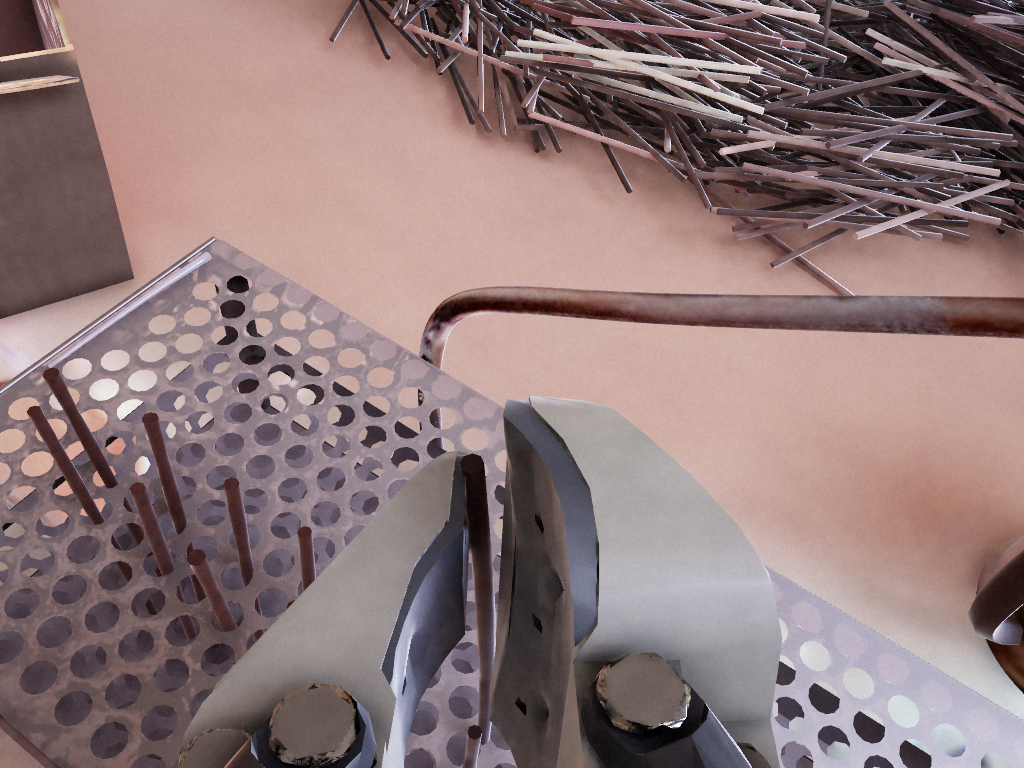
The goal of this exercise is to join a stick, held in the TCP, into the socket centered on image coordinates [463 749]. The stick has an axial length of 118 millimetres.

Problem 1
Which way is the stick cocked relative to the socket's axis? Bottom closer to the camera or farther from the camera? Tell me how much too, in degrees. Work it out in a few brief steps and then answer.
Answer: If it were straight, the stick would be seen about 17° from end-on
It's seen about 16° from end-on
Its top leans 17 - 16 = 1° closer to the camera, so its bottom points farther from the camera
Final answer: 1 degree farther

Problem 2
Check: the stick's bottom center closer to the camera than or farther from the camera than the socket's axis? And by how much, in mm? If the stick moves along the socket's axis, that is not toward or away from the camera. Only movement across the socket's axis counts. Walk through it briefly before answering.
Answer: Bottom at (483, 738), socket at (463, 749)
Gap along the axis ≈ 1.1 mm
Pushed straight in, it lands at (483, 740)
Its miss has a component of 13.7 px farther from the camera
Scale that way ≈ 4.46 px/mm
Offset = 13.7 / 4.46 = 3.1 mm
Final answer: 3.1 mm farther

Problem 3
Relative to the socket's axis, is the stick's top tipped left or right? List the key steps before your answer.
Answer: Bottom at (483, 738)
50 mm back along its center line: (480, 659)
If it were straight, that would be at (503, 658)
The difference has a component of 22.8 px left
At about 5.33 px/mm, that's 22.8 / 5.33 = 4.3 mm
Its top leans asin(4.3 / 50) = 5° that way, so its bottom points right
Final answer: Left

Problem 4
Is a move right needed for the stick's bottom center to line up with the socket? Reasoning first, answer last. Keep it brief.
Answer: Bottom at (483, 738), socket at (463, 749)
Gap along the axis ≈ 1.1 mm
Pushed straight in, it lands at (483, 740)
Its miss has a component of 17.0 px right
Scale that way ≈ 4.31 px/mm
Offset = 17.0 / 4.31 = 3.9 mm
Final answer: No

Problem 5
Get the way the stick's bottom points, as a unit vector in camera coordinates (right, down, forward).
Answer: [-0.01, 0.61, 0.79]

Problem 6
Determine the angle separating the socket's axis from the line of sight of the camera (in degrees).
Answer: 16
